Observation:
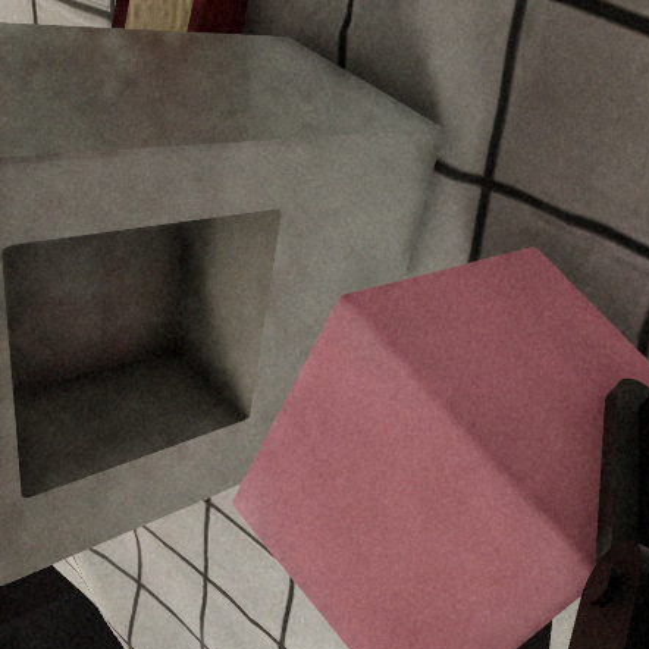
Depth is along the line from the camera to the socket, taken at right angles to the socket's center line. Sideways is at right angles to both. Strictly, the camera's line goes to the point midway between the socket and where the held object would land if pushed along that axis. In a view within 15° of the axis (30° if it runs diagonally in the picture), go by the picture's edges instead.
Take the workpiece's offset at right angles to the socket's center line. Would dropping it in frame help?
Yes
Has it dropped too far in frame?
No
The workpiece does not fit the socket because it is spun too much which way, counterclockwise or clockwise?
clockwise
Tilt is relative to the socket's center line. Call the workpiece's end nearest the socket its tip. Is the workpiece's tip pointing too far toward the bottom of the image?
No
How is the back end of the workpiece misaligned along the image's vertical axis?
Tilted down
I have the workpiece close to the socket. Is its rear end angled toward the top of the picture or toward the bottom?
Bottom
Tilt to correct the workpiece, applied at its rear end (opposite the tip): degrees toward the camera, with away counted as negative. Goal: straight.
12°
